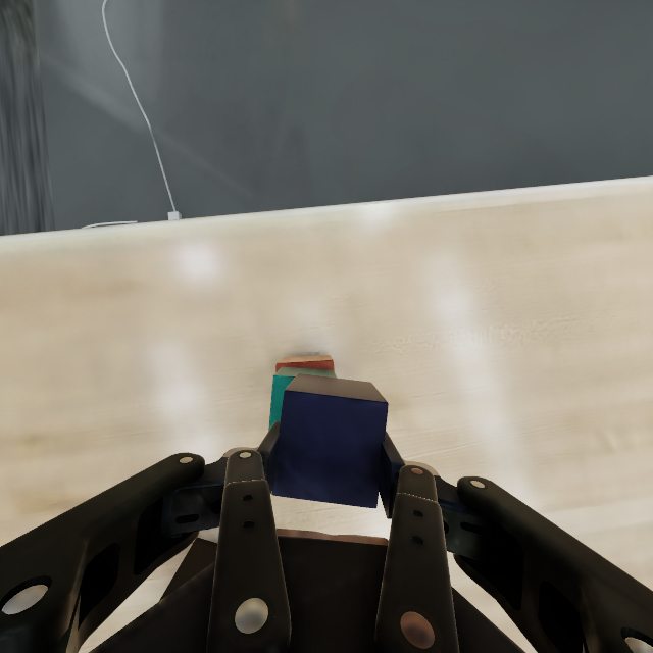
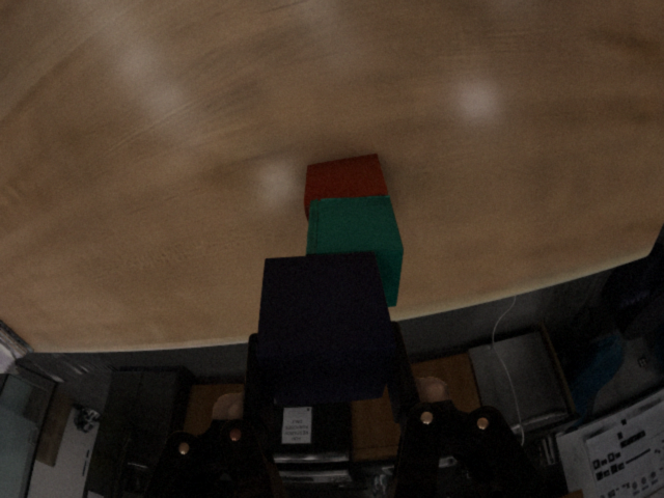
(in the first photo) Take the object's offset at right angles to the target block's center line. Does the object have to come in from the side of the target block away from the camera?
Yes
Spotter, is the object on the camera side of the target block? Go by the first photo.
No
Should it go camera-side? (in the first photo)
Yes.
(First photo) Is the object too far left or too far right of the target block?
right
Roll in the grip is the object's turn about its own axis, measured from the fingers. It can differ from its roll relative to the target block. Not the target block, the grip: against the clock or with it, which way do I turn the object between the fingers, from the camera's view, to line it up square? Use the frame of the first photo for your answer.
against
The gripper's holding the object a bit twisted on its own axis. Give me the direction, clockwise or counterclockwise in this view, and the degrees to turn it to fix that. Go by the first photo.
Counterclockwise, 2°
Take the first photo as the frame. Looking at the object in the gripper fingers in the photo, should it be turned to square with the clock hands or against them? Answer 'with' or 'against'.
against
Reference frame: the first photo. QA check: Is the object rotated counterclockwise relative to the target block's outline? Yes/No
No
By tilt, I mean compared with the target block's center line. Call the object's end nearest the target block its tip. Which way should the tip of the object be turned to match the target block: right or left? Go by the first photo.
Left
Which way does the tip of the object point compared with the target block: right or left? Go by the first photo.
Right
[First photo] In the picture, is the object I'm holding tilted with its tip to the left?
No
